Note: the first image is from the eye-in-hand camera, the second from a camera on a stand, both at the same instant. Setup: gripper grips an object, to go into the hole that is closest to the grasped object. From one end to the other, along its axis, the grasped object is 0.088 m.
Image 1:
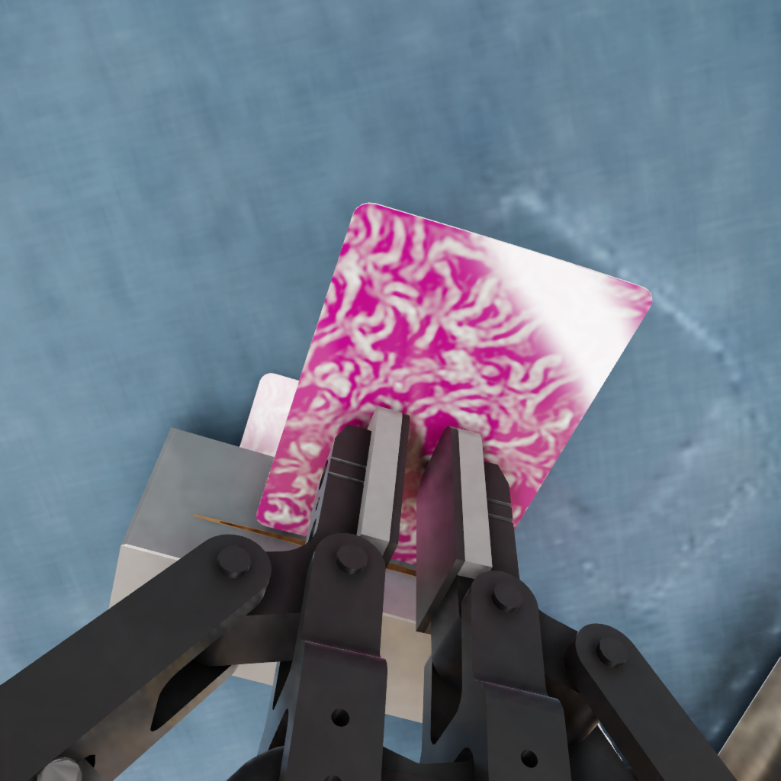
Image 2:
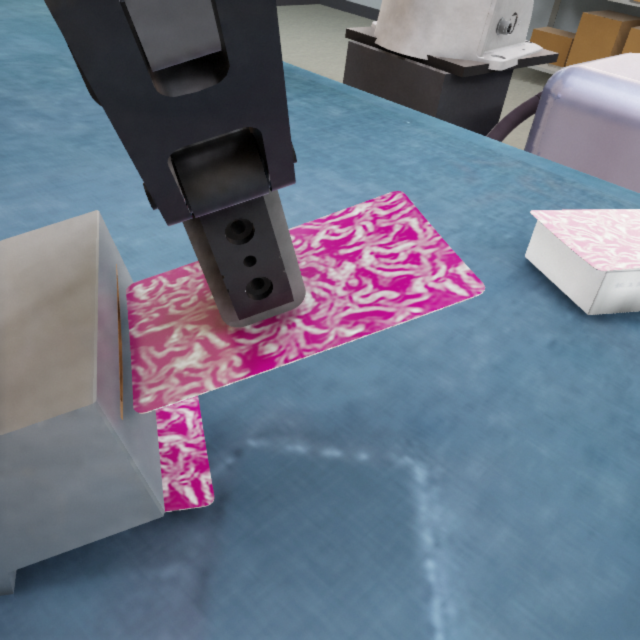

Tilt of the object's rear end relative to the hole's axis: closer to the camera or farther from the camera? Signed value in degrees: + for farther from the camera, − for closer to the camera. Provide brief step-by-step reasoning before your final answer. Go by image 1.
Leading end at (369, 553)
50 mm back along its center line: (440, 401)
If it were straight, that would be at (442, 400)
The difference has a component of 1.7 px closer to the camera
At about 2.9 px/mm, that's 1.7 / 2.9 = 0.6 mm
Its rear end leans asin(0.6 / 50) = 1° that way, so its leading end points farther from the camera
Answer: -1

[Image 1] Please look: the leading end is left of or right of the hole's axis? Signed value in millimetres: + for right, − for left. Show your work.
Leading end at (369, 553), hole at (338, 551)
Gap along the axis ≈ 2.6 mm
Pushed straight in, it lands at (366, 559)
Its miss has a component of 28.9 px right
Scale that way ≈ 4.17 px/mm
Offset = 28.9 / 4.17 = 6.9 mm
Answer: 6.9

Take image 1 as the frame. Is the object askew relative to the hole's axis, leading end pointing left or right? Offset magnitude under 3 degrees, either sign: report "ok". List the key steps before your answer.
Leading end at (369, 553)
50 mm back along its center line: (440, 401)
If it were straight, that would be at (442, 400)
The difference has a component of 1.2 px left
At about 4.92 px/mm, that's 1.2 / 4.92 = 0.2 mm
Its rear end leans asin(0.2 / 50) = 0° that way
Answer: ok
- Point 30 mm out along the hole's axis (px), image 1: (375, 466)
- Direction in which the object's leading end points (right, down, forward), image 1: [-0.30, 0.73, 0.61]
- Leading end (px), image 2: (129, 343)
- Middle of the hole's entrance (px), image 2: (119, 331)
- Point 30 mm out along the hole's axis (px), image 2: (226, 295)
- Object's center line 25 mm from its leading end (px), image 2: (220, 311)
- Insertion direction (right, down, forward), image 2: [-0.94, 0.32, -0.09]
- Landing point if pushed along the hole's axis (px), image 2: (120, 346)

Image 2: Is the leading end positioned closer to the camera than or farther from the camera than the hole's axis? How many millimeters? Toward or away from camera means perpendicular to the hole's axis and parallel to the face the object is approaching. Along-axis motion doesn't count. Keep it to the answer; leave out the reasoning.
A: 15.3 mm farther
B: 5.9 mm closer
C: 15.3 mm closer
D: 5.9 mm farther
B

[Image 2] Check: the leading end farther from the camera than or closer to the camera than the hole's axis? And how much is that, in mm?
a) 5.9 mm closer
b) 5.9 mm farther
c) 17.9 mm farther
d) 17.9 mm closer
a

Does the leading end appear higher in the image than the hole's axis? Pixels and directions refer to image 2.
No
